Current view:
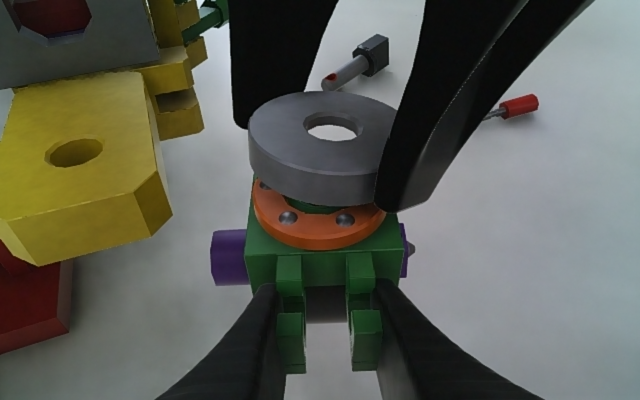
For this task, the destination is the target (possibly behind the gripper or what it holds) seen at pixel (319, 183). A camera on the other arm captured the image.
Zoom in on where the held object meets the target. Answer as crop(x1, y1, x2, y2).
crop(220, 50, 460, 290)
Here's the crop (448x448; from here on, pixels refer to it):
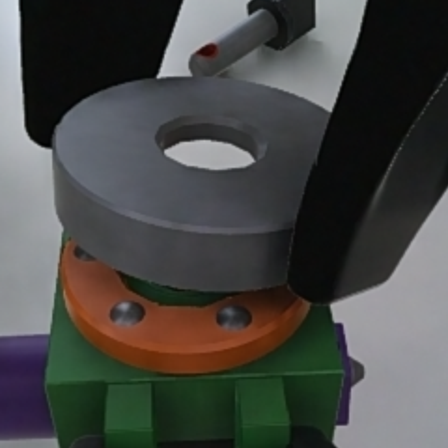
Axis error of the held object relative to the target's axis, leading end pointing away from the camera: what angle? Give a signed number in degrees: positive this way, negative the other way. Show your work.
If it were straight, the held object would be seen about 52° from end-on
It's seen about 58° from end-on
Its back end leans 58 - 52 = 6° away from the camera, so its leading end points towards the camera
Answer: -6
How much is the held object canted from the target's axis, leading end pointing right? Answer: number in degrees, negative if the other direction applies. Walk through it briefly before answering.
Leading end at (205, 200)
10 mm back along its center line: (210, 143)
If it were straight, that would be at (204, 146)
The difference has a component of 6.6 px right
At about 6.72 px/mm, that's 6.6 / 6.72 = 1.0 mm
Its back end leans asin(1.0 / 10) = 6° that way, so its leading end points left
Answer: -6
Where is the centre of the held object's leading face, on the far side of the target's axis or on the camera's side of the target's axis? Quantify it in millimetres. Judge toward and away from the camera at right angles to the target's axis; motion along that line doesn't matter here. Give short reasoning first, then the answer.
Leading end at (205, 200), target at (186, 249)
Gap along the axis ≈ 5.0 mm
Pushed straight on, it lands at (206, 224)
Its miss has a component of 24.4 px away from the camera
Scale that way ≈ 4.12 px/mm
Offset = 24.4 / 4.12 = 5.9 mm
Answer: 5.9 mm to the far side
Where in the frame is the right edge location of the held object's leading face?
(353, 207)
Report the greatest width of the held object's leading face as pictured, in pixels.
301
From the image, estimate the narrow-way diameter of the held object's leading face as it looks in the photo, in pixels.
163
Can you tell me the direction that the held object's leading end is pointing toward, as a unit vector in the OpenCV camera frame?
[-0.06, 0.79, 0.61]
